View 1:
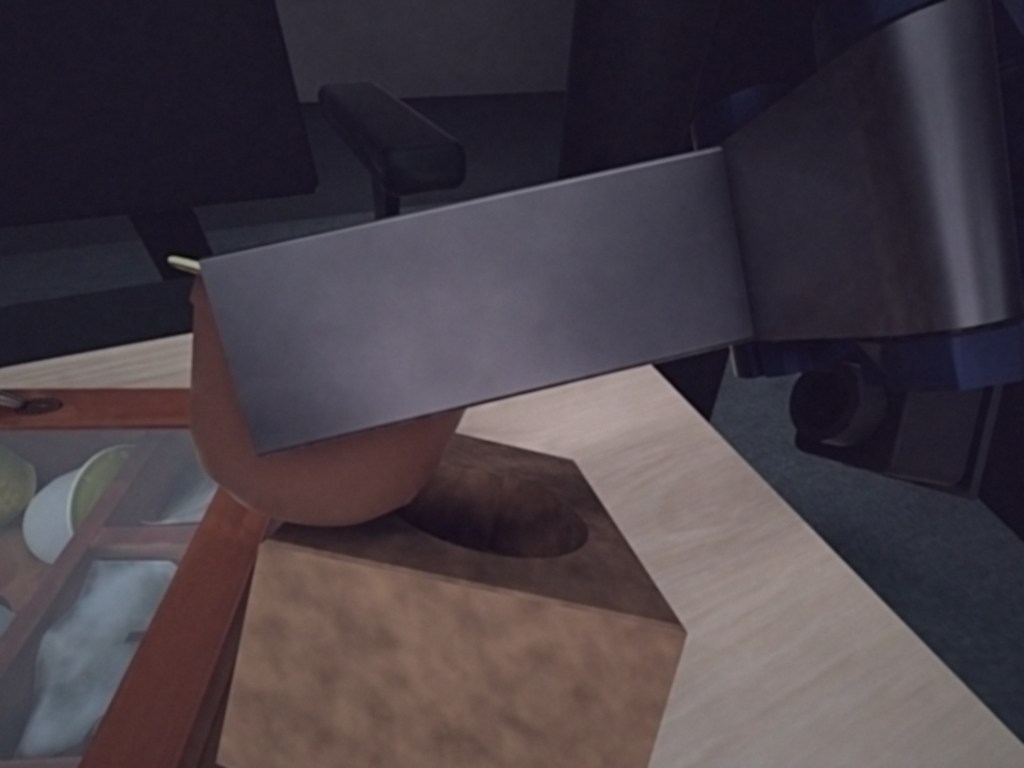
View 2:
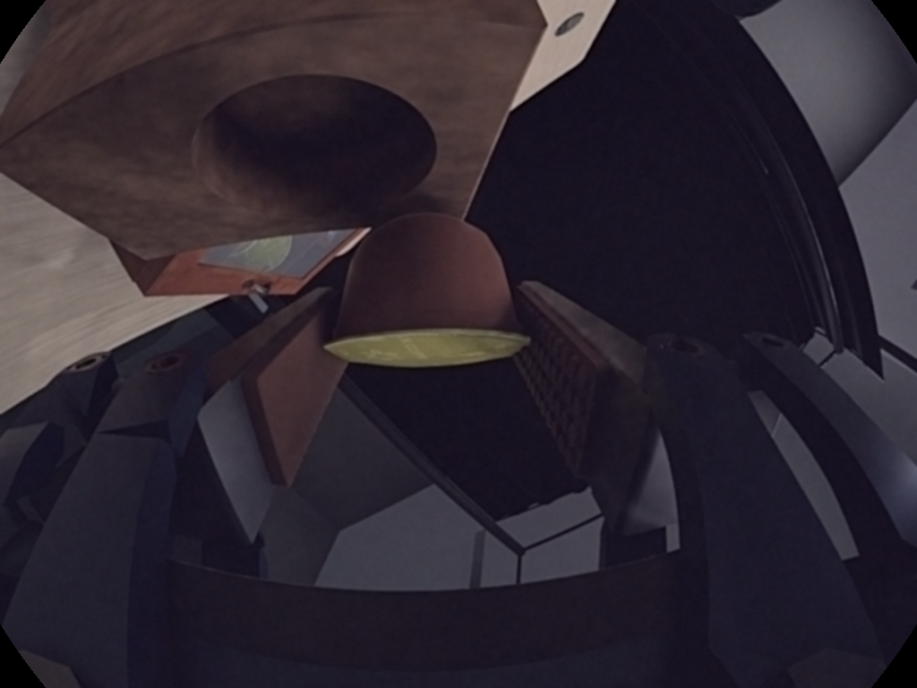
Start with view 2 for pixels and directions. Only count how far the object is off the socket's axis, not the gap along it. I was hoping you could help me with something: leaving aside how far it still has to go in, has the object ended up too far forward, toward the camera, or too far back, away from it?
back
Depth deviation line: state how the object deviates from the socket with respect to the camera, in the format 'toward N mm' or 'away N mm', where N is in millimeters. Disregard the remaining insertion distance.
away 31.4 mm
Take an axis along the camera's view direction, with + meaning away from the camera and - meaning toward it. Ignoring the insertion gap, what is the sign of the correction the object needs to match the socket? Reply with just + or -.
-
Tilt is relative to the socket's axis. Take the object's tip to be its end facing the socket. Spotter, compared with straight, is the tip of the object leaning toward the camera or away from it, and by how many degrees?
Away from the camera, 3°
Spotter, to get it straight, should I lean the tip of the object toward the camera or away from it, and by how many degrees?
Toward the camera, 3°
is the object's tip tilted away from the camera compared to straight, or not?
yes
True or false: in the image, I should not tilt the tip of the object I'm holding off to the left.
False
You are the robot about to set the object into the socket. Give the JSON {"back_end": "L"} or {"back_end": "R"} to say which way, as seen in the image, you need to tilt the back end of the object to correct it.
{"back_end": "R"}
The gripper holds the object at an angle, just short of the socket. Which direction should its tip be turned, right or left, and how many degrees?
Left, 4 degrees
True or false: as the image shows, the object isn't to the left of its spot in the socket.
True
